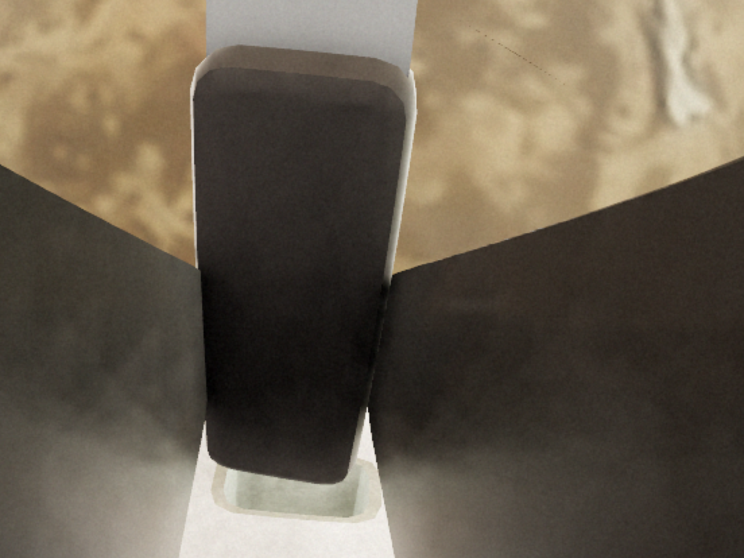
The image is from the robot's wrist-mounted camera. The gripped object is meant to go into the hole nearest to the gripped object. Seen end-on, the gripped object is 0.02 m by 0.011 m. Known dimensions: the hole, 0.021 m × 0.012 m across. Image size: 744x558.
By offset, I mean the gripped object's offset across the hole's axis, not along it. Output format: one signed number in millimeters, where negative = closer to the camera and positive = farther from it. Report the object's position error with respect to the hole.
-1.9
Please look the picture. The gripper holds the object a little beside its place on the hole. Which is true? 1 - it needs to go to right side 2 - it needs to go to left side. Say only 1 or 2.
1
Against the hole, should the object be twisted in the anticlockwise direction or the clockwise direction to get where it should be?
anticlockwise
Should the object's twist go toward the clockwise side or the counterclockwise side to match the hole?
counterclockwise
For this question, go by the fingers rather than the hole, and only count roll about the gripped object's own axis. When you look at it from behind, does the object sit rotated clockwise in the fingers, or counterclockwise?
clockwise
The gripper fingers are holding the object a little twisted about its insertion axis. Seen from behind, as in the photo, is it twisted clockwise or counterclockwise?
Clockwise
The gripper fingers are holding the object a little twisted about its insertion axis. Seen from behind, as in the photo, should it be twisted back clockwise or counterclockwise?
Counterclockwise
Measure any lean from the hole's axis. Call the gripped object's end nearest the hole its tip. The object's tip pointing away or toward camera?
away
